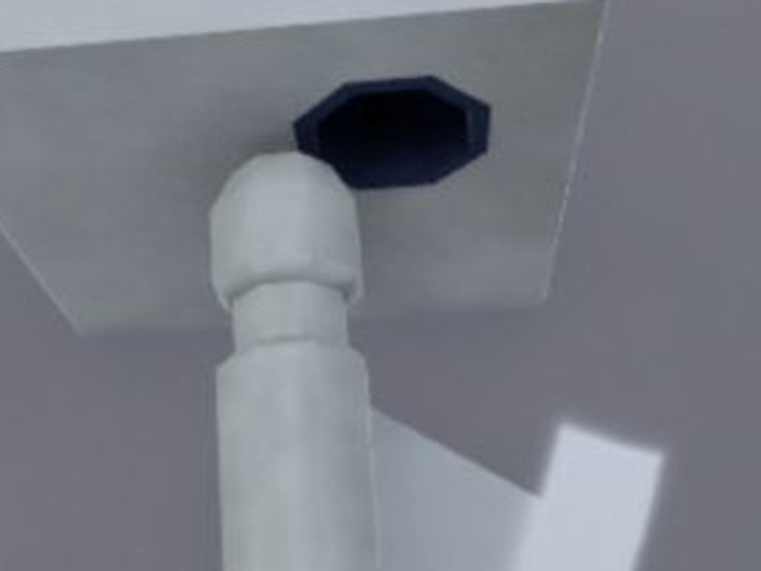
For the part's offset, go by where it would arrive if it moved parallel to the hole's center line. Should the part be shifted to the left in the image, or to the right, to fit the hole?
It should be shifted to the right.
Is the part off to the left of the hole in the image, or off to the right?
It's off to the left.
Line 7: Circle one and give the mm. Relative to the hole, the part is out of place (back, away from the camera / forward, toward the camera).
Forward, toward the camera, 3.2 mm
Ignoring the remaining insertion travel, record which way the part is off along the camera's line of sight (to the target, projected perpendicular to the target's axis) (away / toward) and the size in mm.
Toward, 3.2 mm
